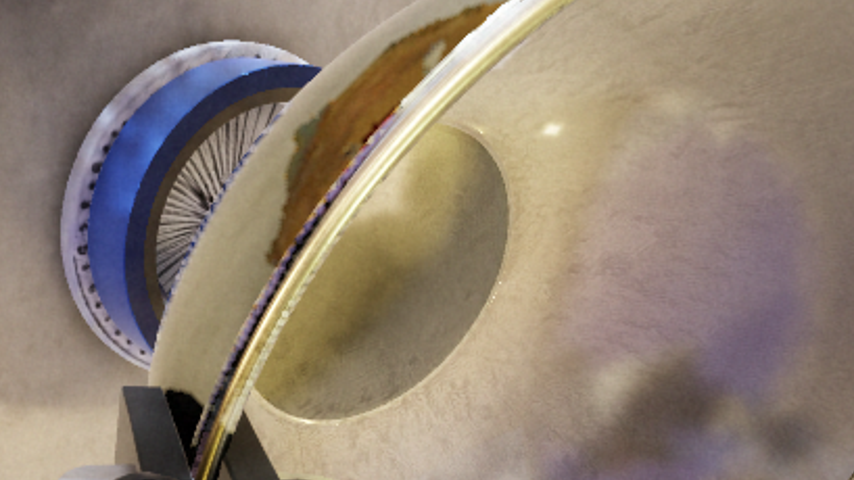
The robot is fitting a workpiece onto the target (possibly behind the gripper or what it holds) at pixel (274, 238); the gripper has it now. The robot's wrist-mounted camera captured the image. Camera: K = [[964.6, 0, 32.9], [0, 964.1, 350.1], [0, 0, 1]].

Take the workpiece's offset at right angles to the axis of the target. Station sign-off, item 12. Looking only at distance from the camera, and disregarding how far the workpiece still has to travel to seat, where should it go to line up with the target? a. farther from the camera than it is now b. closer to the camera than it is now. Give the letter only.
b
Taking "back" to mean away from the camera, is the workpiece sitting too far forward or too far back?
too far back
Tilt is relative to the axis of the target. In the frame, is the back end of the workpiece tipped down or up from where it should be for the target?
down
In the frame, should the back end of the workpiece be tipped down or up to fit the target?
up
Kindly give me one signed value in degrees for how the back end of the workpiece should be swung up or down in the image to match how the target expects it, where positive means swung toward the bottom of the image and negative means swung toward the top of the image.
-7°
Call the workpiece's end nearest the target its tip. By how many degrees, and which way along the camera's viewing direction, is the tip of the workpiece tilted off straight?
3° toward the camera
